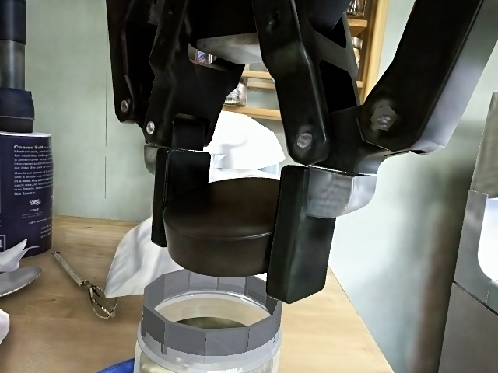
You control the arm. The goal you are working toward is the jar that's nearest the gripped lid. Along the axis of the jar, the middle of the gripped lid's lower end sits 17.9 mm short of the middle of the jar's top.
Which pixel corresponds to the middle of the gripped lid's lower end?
[240, 235]

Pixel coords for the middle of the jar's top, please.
[213, 293]

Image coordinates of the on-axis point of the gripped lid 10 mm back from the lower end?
[238, 209]

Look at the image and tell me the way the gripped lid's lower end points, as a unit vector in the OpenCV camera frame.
[0.07, 0.94, 0.34]

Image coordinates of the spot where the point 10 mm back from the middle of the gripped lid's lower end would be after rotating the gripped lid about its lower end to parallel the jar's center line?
[243, 207]

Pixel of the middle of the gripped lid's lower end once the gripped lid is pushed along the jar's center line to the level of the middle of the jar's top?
[236, 283]

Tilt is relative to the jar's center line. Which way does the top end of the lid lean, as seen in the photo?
Left

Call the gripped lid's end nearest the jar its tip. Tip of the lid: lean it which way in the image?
Left

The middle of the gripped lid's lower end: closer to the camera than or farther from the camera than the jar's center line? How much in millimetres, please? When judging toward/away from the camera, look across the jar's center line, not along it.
9.3 mm farther

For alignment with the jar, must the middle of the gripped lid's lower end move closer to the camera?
Yes

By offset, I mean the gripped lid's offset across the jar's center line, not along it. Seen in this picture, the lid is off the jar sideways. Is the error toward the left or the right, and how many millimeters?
Toward the right, 7.4 mm

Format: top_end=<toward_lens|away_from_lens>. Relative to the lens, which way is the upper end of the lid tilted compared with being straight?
top_end=toward_lens
